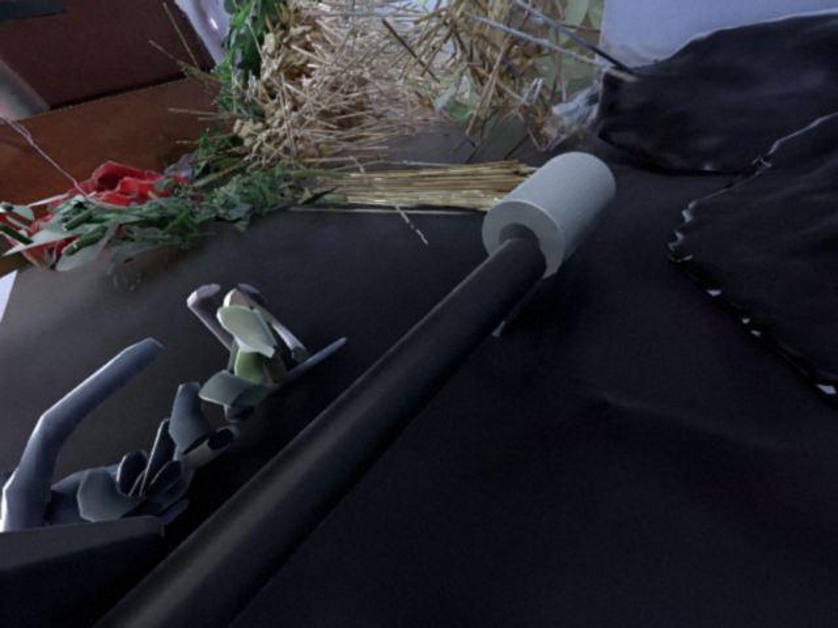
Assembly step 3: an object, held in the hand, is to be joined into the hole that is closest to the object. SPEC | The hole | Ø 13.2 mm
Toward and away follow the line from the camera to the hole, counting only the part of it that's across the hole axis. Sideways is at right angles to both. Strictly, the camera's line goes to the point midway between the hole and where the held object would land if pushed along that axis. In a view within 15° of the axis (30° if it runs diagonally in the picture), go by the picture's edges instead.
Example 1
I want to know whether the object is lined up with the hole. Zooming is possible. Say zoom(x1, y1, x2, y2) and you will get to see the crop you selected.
zoom(350, 130, 670, 450)
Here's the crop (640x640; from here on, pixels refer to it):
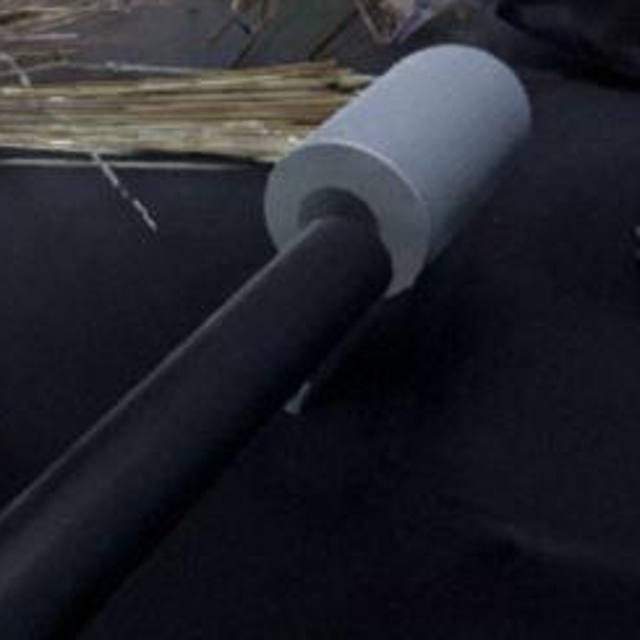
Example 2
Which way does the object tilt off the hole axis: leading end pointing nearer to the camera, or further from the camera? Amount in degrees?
0°
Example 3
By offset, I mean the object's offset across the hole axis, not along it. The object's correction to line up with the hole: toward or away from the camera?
Away
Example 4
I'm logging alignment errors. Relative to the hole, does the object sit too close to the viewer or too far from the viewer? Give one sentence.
It sits too close to the viewer.
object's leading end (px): (343,261)
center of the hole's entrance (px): (337,228)
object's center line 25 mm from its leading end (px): (213,394)
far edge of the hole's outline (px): (314,252)
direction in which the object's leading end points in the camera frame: [0.69, -0.62, 0.37]
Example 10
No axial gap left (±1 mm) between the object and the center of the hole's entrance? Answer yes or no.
no
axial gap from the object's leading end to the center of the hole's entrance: 11.5 mm
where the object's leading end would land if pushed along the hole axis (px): (392,212)
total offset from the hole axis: 8.9 mm
